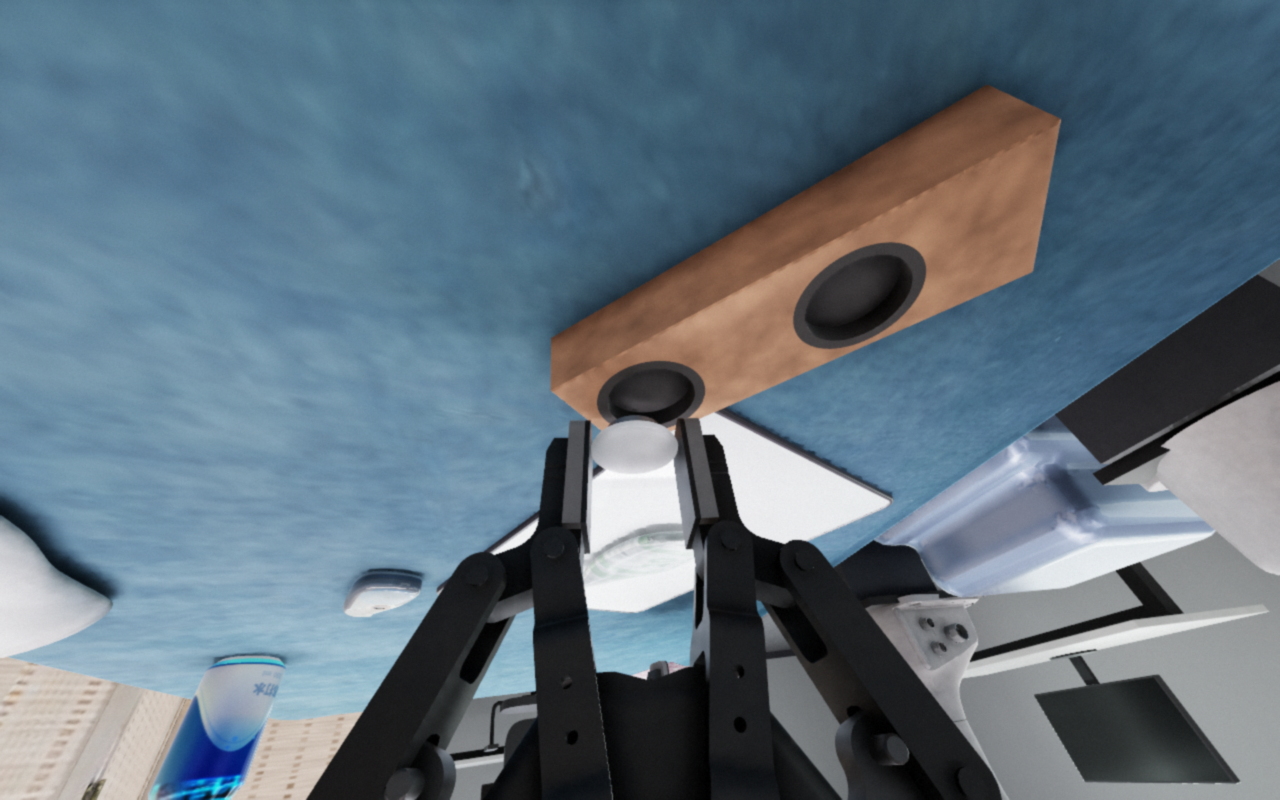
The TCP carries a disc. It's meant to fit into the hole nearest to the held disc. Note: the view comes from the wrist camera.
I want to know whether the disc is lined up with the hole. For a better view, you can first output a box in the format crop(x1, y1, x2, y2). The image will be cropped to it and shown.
crop(560, 280, 780, 500)
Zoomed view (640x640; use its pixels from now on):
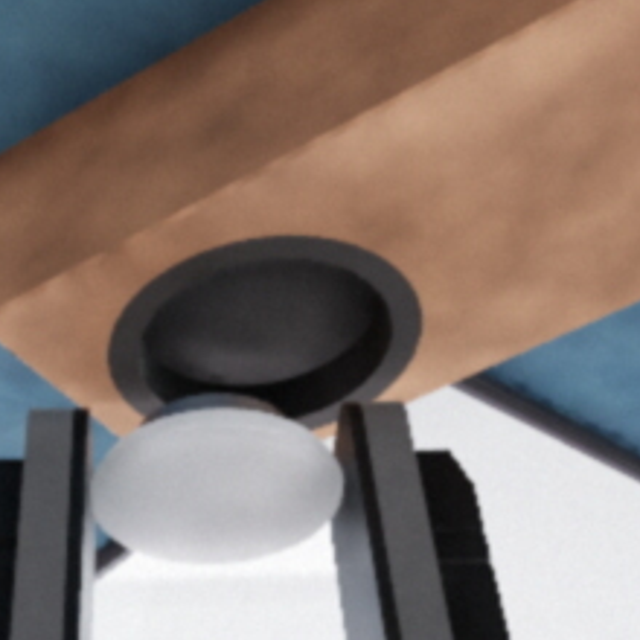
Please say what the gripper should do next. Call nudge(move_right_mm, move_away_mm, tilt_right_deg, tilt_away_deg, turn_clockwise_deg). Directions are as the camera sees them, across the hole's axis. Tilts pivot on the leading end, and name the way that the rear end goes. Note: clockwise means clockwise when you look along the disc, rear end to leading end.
nudge(8.3, 1.2, 4, -1, 0)
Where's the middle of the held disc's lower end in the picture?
(213, 441)
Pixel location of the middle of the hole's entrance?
(266, 348)
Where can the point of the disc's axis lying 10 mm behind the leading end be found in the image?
(218, 512)
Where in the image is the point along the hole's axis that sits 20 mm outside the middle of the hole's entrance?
(290, 477)
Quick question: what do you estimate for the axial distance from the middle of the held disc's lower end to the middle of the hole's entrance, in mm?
14 mm
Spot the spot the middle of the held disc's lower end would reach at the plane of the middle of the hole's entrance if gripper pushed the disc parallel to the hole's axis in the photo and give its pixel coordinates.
(201, 353)
